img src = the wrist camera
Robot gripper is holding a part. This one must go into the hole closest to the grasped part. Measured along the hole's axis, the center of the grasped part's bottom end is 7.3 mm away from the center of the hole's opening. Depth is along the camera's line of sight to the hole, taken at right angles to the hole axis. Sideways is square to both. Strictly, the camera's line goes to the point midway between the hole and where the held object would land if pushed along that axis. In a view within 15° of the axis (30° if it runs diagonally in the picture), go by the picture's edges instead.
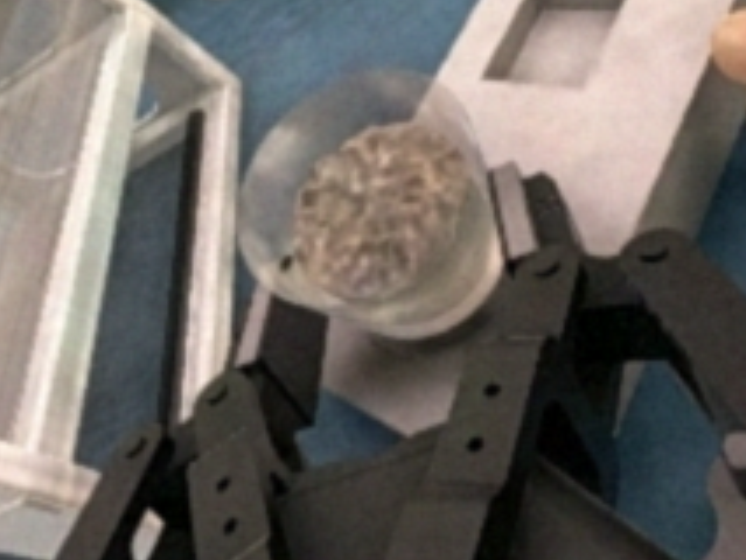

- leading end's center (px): [421, 250]
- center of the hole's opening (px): [435, 262]
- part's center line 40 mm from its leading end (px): [349, 178]
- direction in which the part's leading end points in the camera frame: [0.43, 0.52, 0.74]
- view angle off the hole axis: 42 deg
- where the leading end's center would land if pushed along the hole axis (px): [435, 263]
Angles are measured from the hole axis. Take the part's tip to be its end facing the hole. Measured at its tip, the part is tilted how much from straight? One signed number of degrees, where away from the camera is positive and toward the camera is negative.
+9°
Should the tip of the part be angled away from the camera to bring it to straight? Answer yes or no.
no
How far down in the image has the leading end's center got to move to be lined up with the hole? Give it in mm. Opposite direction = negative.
0
